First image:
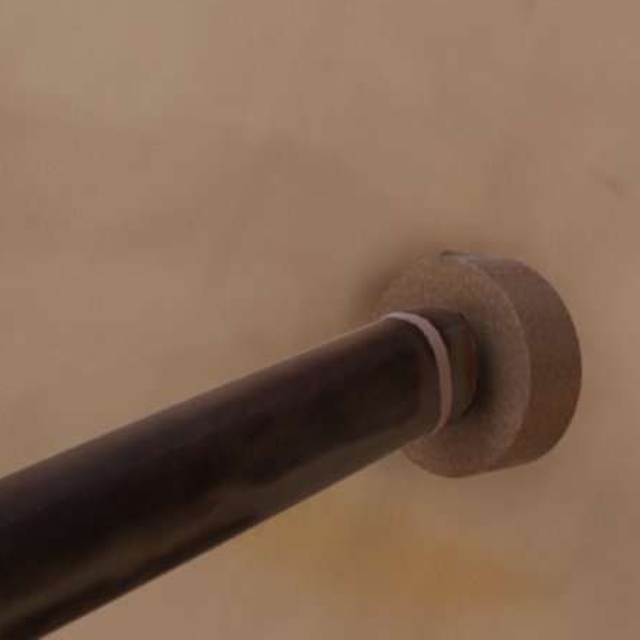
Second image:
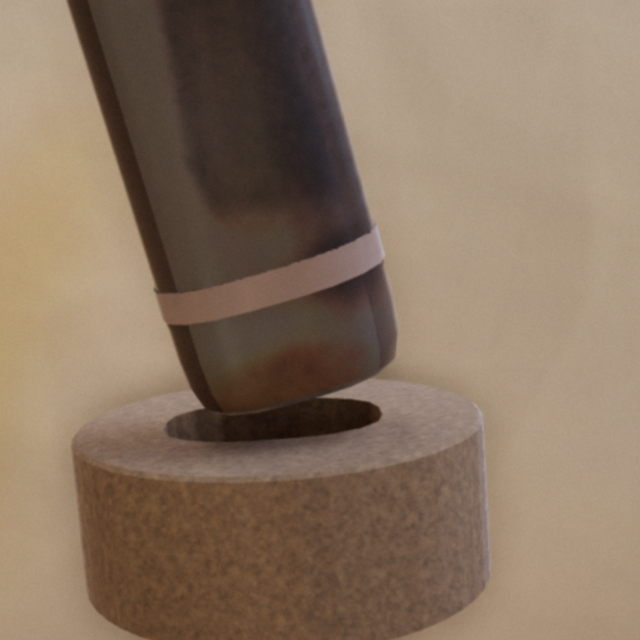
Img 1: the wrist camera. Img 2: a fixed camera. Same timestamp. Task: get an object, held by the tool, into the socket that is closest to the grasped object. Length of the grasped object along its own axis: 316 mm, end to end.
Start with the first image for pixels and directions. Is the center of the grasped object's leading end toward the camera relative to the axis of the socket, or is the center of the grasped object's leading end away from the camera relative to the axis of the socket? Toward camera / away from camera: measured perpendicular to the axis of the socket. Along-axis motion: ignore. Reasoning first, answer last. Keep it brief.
The first image: leading end at [446, 356], socket at [441, 366]
The second image: leading end at [300, 380], socket at [272, 418]
Let g be the gap along the axis, d the offset away from the first image's camera, and s the offset downward in the first image
s ≈ -2.5 mm
In the first image it looks -1.5 mm out along the axis: 0.68 g + 0.73 d = -1.5
In the second image it looks 5.2 mm out along the axis: 0.97 g + 0.23 d - 0.05 s = 5.2
Solving: g = 7.3 mm, d = -8.9 mm
Final answer: toward
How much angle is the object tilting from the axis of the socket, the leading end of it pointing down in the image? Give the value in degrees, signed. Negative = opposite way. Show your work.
Leading end at [446, 356]
50 mm back along its center line: [323, 415]
If it were straight, that would be at [305, 369]
The difference has a component of 47.7 px down in the image
At about 4.27 px/mm, that's 47.7 / 4.27 = 11.2 mm
Its back end leans asin(11.2 / 50) = 13° that way, so its leading end points up in the image
Final answer: -13
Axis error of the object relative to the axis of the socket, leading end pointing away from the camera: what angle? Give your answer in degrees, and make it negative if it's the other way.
4
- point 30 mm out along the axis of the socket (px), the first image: [364, 373]
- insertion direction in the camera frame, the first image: [0.74, 0.05, 0.67]
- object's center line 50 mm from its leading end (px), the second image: [198, 34]
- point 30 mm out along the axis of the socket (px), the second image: [256, 221]
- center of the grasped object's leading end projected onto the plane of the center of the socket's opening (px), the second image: [303, 429]
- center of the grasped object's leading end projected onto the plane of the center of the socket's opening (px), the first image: [463, 354]
